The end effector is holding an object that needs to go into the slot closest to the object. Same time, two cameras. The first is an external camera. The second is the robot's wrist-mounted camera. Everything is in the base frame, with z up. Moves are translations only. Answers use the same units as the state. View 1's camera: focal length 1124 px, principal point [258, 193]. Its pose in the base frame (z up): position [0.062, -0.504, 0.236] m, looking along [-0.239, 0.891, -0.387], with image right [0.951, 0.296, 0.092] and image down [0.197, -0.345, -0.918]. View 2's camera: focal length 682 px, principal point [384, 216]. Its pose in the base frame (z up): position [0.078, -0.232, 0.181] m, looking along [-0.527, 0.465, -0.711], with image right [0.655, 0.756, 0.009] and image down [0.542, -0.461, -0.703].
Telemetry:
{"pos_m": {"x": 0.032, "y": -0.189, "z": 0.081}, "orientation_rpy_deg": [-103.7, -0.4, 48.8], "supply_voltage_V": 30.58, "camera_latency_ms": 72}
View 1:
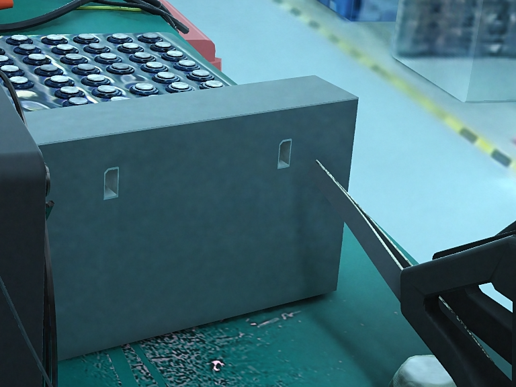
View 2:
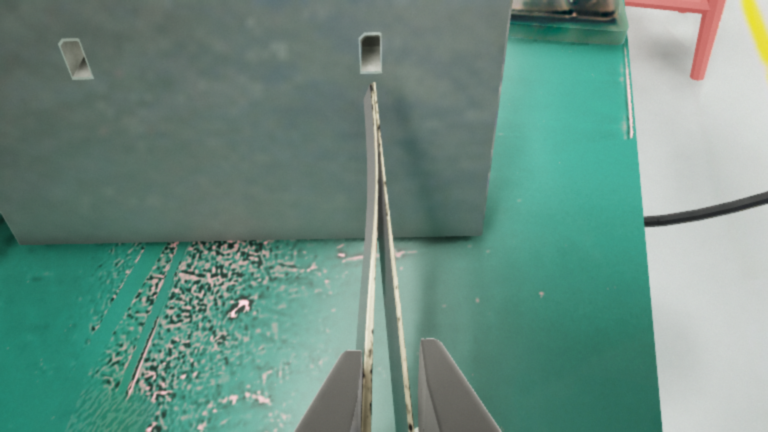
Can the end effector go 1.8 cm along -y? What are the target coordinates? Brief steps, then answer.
Now at {"x": 0.032, "y": -0.189, "z": 0.081}
Move by {"x": 0.000, "y": -0.018, "z": 0.000}
x: 0.032 + 0.000 = 0.032
y: -0.189 - 0.018 = -0.207
z: 0.081 + 0.000 = 0.081
Answer: {"x": 0.032, "y": -0.207, "z": 0.081}
